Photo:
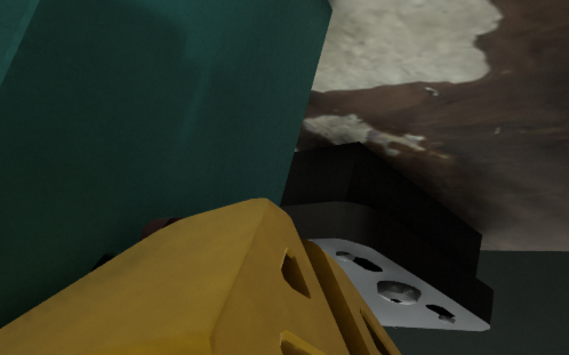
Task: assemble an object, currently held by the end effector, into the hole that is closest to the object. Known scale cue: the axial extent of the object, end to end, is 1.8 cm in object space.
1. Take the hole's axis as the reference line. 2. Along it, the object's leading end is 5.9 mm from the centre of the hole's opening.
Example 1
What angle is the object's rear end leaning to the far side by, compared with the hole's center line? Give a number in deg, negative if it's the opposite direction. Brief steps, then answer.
If it were straight, the object would be seen about 57° from end-on
It's seen about 48° from end-on
Its rear end leans 57 - 48 = 9° to the near side, so its leading end points to the far side
Answer: -9
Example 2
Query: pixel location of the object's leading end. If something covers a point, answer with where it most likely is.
[160, 251]
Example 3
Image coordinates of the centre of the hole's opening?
[109, 291]
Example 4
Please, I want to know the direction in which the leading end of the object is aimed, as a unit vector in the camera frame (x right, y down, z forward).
[-0.80, 0.11, 0.59]
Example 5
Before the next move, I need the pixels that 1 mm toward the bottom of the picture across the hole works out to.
8.2
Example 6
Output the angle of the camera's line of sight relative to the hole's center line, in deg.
54
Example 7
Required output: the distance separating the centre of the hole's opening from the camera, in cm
10.1 cm
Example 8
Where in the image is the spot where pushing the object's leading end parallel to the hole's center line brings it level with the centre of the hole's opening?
[122, 245]
